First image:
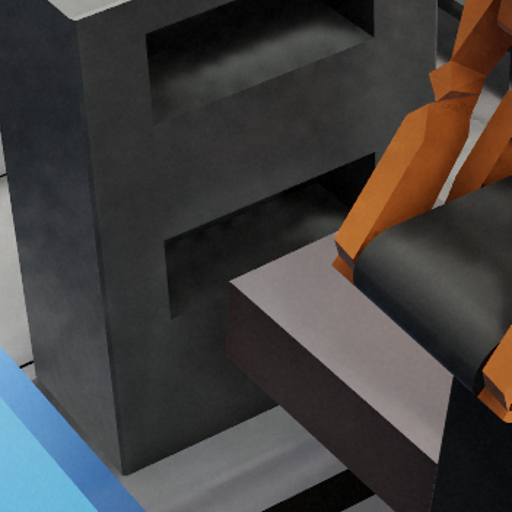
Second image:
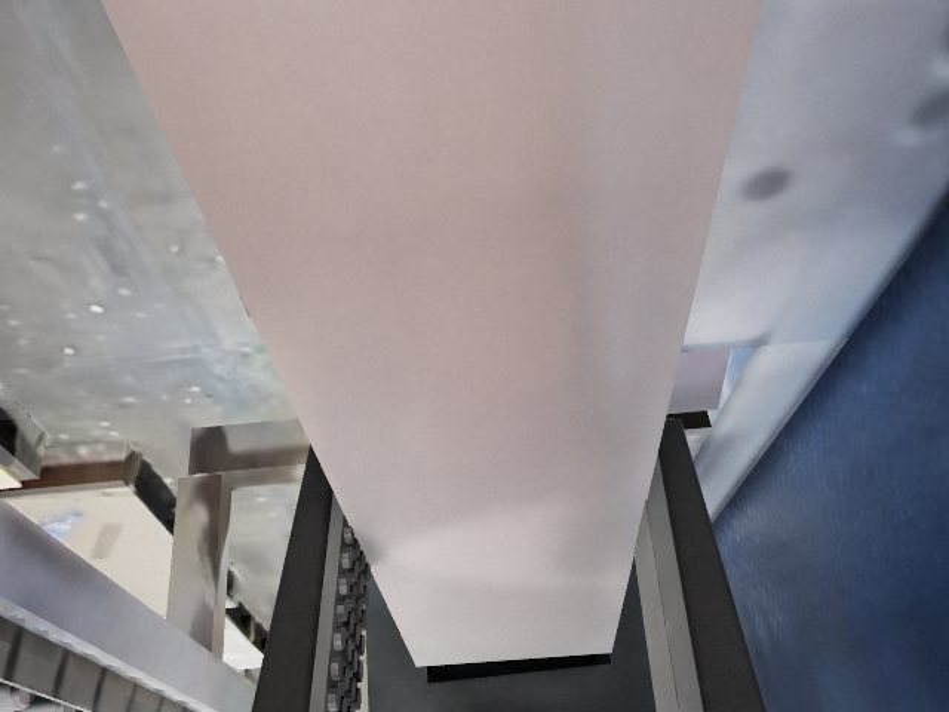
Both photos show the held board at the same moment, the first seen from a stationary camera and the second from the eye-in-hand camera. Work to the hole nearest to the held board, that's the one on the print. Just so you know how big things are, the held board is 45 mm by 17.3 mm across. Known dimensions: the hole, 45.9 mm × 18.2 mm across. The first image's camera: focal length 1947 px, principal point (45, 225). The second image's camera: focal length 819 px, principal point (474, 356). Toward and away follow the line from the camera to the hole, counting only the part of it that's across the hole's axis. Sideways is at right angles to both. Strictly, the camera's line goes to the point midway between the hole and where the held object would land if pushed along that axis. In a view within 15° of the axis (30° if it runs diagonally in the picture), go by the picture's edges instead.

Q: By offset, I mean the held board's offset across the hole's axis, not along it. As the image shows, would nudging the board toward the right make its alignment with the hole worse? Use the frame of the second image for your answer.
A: No

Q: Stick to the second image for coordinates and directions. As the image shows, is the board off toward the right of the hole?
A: No

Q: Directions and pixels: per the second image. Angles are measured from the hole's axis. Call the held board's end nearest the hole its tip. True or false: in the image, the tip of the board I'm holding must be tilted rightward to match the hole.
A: False

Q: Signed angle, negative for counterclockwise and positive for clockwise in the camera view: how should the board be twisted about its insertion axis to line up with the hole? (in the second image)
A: -3°

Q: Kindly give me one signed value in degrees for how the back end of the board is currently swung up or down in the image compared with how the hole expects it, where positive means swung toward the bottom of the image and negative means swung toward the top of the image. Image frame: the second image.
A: -4°

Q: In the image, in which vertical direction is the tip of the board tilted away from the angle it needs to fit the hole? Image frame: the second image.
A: Down

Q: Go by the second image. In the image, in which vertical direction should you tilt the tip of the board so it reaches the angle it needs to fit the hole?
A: Up
